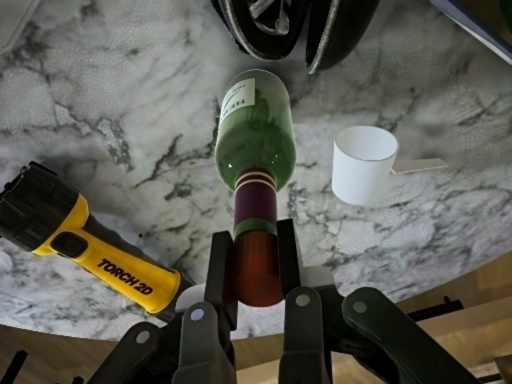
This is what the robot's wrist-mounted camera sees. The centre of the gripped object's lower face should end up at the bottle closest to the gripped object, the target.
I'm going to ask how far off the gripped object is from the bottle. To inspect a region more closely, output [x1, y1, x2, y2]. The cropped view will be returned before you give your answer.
[190, 190, 320, 320]
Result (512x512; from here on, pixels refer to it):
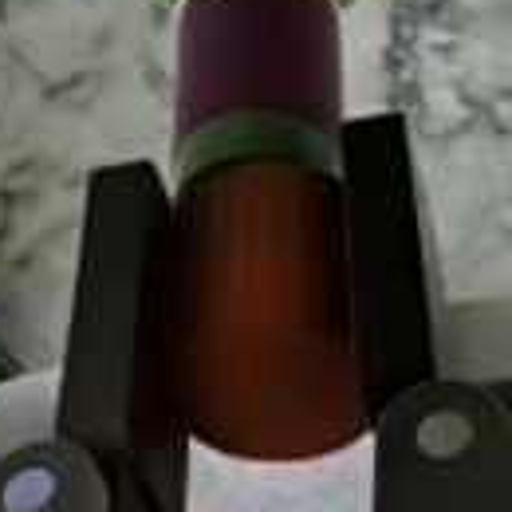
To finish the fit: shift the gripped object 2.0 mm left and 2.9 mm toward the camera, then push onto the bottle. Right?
No. That move goes the wrong way. Shift the gripped object 2.0 mm left and 2.9 mm away from the camera. Then slide it straight on.
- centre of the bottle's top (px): (258, 219)
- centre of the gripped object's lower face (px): (275, 239)
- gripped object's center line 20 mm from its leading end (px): (277, 381)
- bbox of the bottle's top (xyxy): [169, 153, 346, 281]
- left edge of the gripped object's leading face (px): (168, 239)
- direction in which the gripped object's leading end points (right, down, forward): [0.00, -0.61, 0.80]
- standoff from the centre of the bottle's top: 6.0 mm
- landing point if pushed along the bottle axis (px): (275, 201)
